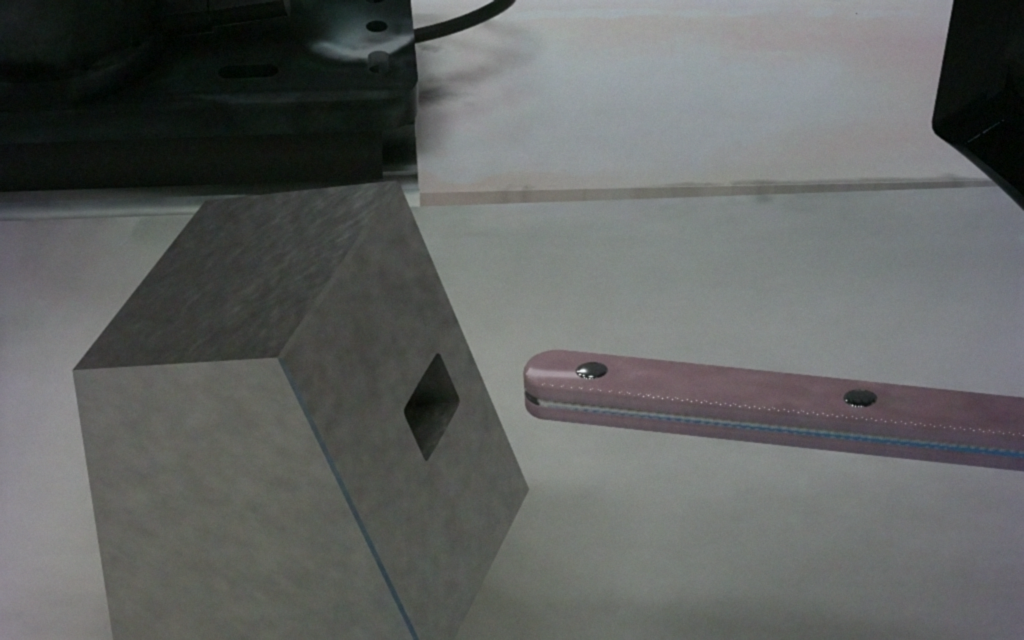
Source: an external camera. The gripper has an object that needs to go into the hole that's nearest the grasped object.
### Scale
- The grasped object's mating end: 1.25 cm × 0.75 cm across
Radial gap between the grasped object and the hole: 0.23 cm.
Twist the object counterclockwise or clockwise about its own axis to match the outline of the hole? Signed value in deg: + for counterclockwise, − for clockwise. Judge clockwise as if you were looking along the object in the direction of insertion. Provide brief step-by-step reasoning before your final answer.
Across its leading end, its midline runs from [524, 363] to [526, 399]
Matched to the hole, that would run from [523, 365] to [527, 397]
So it's rolled about 8° clockwise
Final answer: +8

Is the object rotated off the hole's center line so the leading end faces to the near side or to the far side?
Near side

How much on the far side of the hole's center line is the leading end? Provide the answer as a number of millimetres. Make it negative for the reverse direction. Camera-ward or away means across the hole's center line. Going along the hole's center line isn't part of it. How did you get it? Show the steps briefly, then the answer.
Leading end at [525, 381], hole at [432, 406]
Gap along the axis ≈ 18.9 mm
Pushed straight in, it lands at [430, 386]
Its miss has a component of 0.6 px to the near side
Scale that way ≈ 2.82 px/mm
Offset = 0.6 / 2.82 = 0.2 mm
Final answer: -0.2

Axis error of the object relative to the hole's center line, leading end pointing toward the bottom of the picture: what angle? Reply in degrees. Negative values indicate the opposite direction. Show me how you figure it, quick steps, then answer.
Leading end at [525, 381]
50 mm back along its center line: [814, 412]
If it were straight, that would be at [800, 367]
The difference has a component of 46.3 px toward the bottom of the picture
At about 6.11 px/mm, that's 46.3 / 6.11 = 7.6 mm
Its rear end leans asin(7.6 / 50) = 9° that way, so its leading end points toward the top of the picture
Final answer: -9

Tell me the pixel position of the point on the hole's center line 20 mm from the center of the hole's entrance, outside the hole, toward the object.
[533, 401]

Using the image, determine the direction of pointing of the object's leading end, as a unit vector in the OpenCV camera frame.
[-0.96, -0.09, 0.28]

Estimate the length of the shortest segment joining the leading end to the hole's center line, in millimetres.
3.5
